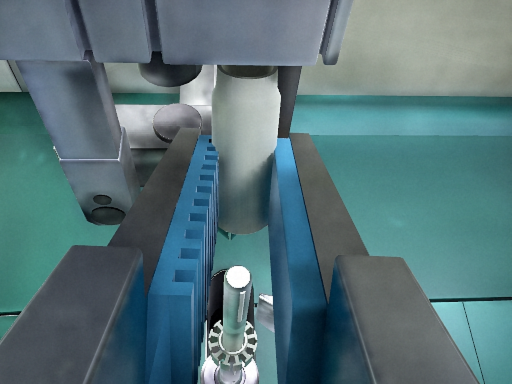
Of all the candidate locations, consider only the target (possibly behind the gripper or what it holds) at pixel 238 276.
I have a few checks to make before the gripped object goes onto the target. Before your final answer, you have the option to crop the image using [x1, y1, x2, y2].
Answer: [40, 40, 350, 350]
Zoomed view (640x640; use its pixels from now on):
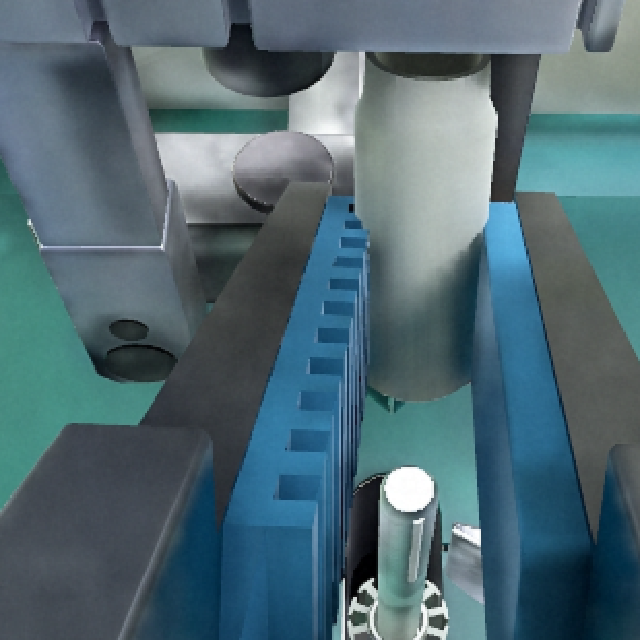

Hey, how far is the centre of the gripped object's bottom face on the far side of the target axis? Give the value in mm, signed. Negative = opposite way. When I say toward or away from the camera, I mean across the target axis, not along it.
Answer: -2.9

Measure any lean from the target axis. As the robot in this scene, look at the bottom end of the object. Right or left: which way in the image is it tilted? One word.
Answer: right

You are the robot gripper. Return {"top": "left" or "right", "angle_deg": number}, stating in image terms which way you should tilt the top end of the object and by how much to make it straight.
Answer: {"top": "right", "angle_deg": 1.6}

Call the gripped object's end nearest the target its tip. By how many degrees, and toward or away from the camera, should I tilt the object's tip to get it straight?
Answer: 18.9 degrees, away from the camera.

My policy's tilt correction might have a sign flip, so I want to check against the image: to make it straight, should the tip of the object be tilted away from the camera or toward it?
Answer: The tip should be tilted away from the camera.

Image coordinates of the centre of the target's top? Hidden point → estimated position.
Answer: [409, 488]

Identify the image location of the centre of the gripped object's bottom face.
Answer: [415, 364]

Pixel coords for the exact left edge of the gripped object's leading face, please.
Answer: [355, 360]

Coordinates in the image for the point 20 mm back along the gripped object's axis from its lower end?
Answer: [423, 176]

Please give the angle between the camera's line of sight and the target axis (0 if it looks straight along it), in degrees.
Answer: 22.5

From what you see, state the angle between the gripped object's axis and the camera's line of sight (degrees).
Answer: 48.4

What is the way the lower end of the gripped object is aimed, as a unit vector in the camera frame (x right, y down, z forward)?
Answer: [-0.05, 0.78, 0.62]

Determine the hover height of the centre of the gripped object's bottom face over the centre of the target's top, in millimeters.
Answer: 36.4

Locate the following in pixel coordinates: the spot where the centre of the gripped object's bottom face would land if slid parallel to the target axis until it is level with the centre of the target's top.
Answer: [404, 509]

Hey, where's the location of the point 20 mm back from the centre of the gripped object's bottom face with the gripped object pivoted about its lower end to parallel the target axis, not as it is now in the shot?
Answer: [425, 233]

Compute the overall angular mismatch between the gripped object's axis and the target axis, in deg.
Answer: 19.0
